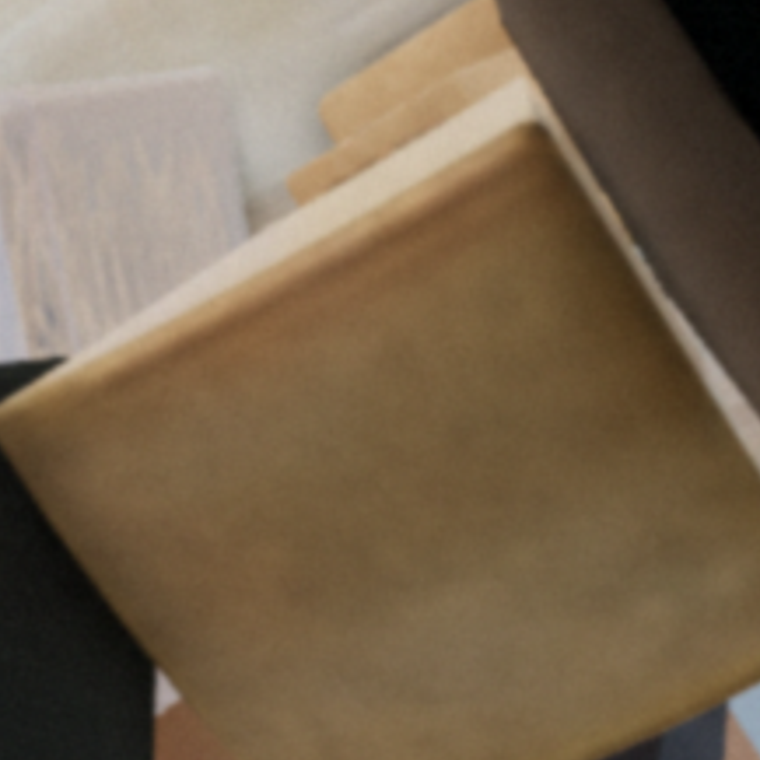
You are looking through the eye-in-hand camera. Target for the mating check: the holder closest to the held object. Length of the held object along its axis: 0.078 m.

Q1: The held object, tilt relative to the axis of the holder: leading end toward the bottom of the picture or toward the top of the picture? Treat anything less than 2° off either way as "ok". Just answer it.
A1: down

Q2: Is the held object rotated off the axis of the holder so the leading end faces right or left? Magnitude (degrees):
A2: 11.0° left

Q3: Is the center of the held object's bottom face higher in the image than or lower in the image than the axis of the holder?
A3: lower

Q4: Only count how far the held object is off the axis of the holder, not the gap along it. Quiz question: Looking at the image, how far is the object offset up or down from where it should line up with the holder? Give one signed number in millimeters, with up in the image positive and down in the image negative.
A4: -7.3 mm
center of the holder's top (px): (420,221)
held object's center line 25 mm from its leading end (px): (464,337)
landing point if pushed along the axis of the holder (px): (482,274)
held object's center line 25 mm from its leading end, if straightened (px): (421,351)

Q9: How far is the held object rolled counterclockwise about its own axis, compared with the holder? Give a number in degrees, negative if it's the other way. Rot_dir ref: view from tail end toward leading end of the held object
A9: -0.1
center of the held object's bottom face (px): (473,286)
